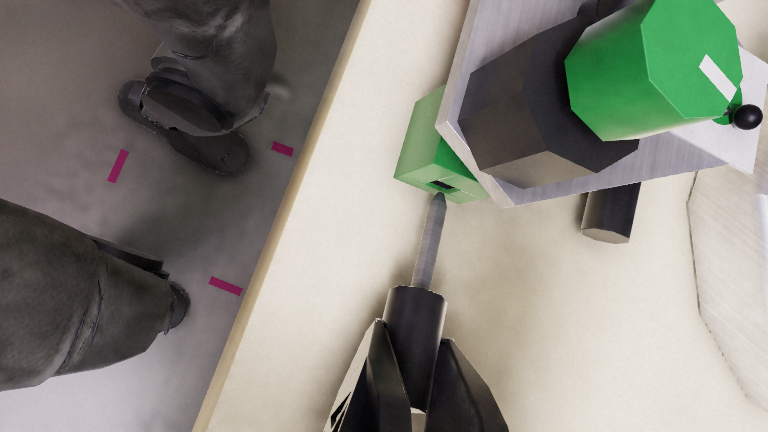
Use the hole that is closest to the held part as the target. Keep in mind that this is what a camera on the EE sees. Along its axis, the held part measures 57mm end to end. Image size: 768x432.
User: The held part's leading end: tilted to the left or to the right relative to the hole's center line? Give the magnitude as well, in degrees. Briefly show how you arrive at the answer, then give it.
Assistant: Leading end at (440, 192)
30 mm back along its center line: (418, 297)
If it were straight, that would be at (410, 299)
The difference has a component of 7.0 px to the right
At about 3.9 px/mm, that's 7.0 / 3.9 = 1.8 mm
Its tail end leans asin(1.8 / 30) = 3° that way, so its leading end points to the left
So: left, 3°
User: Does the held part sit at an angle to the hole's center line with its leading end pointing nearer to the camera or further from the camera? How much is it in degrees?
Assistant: further, 10°
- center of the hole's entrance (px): (442, 186)
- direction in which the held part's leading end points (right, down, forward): [0.23, -0.90, 0.37]
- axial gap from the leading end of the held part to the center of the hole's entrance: 2.0 mm
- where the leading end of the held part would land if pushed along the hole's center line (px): (442, 186)
